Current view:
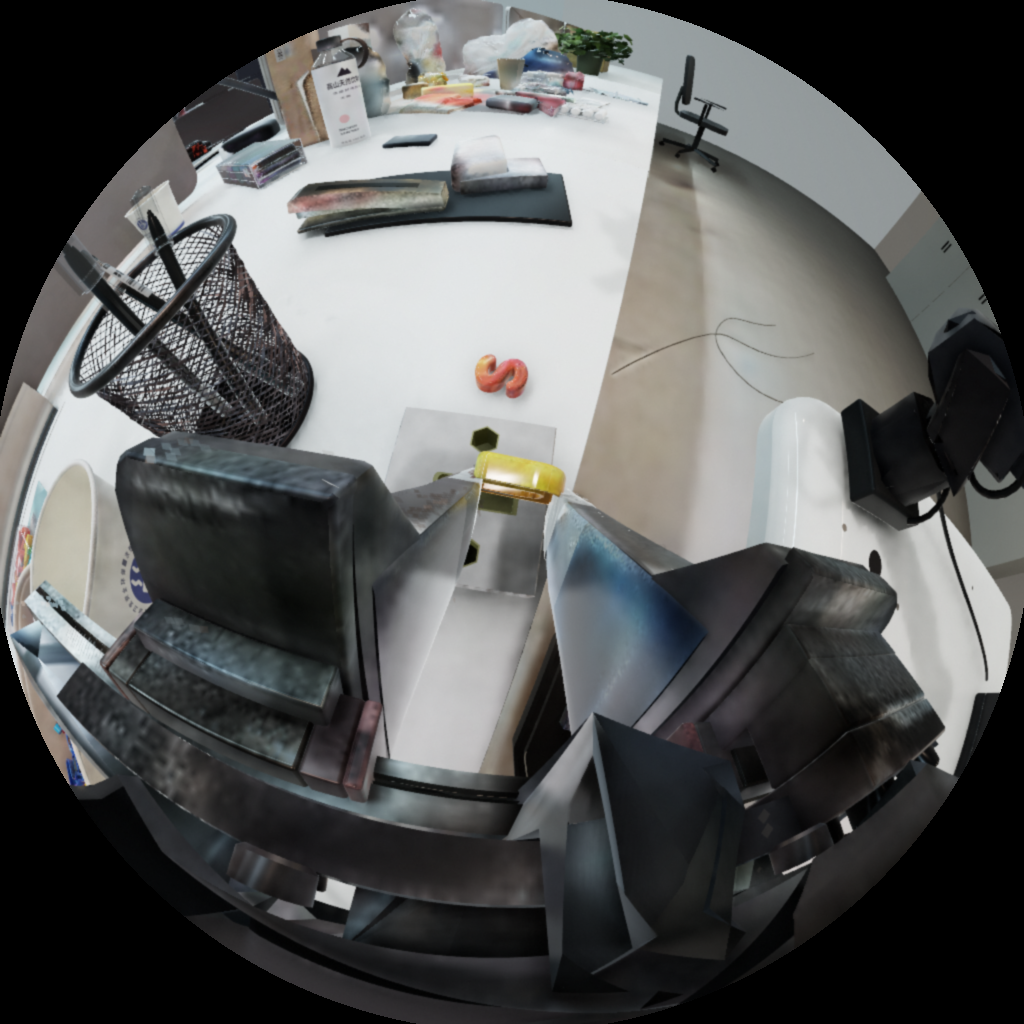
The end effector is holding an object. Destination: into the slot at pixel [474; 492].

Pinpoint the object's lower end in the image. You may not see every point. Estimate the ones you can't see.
(514, 486)
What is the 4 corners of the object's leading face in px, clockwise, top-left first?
(478, 467), (554, 482), (550, 505), (473, 490)
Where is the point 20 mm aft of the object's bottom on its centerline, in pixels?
(524, 471)
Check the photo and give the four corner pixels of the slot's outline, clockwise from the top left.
(438, 473), (516, 485), (511, 513), (432, 500)
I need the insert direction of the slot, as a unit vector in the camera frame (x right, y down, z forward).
[-0.05, 0.26, 0.97]
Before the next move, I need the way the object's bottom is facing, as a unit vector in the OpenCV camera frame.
[-0.11, 0.11, 0.99]
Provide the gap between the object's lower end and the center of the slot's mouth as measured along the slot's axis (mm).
16.2 mm
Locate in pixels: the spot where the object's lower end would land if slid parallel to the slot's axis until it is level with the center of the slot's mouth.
(512, 501)
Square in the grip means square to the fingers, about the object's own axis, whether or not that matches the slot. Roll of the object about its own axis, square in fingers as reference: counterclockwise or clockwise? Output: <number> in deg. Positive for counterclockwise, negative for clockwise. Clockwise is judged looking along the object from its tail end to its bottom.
-0.4
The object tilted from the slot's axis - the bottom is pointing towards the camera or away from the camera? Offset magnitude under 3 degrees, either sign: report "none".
away
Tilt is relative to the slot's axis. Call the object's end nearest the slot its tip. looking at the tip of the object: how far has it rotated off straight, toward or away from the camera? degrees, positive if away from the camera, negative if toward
+8.7°
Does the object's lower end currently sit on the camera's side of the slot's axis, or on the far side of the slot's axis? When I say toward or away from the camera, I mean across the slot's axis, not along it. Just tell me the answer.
camera's side
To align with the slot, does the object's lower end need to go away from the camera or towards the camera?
away
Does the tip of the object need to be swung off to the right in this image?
Yes.
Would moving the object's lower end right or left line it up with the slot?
left
